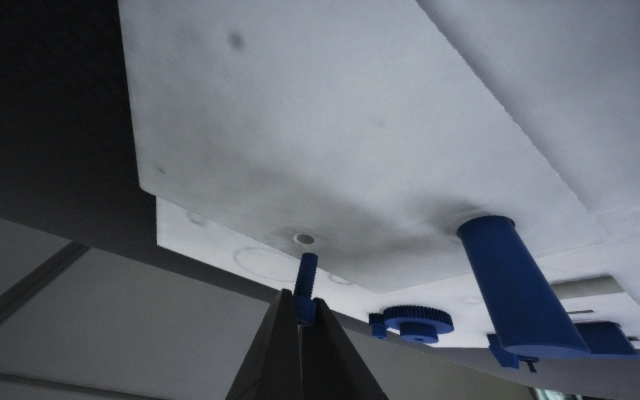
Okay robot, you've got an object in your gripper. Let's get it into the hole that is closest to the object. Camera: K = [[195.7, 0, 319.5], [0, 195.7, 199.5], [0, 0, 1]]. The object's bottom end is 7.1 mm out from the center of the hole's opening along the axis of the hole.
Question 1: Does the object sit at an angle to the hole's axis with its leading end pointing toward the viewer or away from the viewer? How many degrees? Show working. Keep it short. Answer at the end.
If it were straight, the object would be seen about 64° from end-on
It's seen about 64° from end-on
Its tail end leans 64 - 64 = 0°
Answer: 0°

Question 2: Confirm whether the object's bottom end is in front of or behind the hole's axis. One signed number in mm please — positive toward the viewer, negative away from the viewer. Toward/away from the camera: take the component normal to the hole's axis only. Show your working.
Leading end at (310, 256), hole at (305, 239)
Gap along the axis ≈ 7.1 mm
Pushed straight in, it lands at (312, 243)
Its miss has a component of 2.4 px away from the viewer
Scale that way ≈ 1.0 px/mm
Offset = 2.4 / 1.0 = 2.4 mm
Answer: -2.4

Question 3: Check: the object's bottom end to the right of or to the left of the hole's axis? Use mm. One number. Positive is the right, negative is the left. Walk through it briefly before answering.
Leading end at (310, 256), hole at (305, 239)
Gap along the axis ≈ 7.1 mm
Pushed straight in, it lands at (312, 243)
Its miss has a component of 8.4 px to the right
Scale that way ≈ 1.98 px/mm
Offset = 8.4 / 1.98 = 4.2 mm
Answer: 4.2

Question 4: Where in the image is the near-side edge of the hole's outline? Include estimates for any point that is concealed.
(306, 235)

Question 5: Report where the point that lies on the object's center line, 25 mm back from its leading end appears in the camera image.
(298, 314)

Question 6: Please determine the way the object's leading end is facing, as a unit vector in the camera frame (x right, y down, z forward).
[0.15, -0.73, 0.67]

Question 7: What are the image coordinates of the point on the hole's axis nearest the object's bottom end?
(302, 252)

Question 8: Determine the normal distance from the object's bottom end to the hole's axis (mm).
4.9 mm
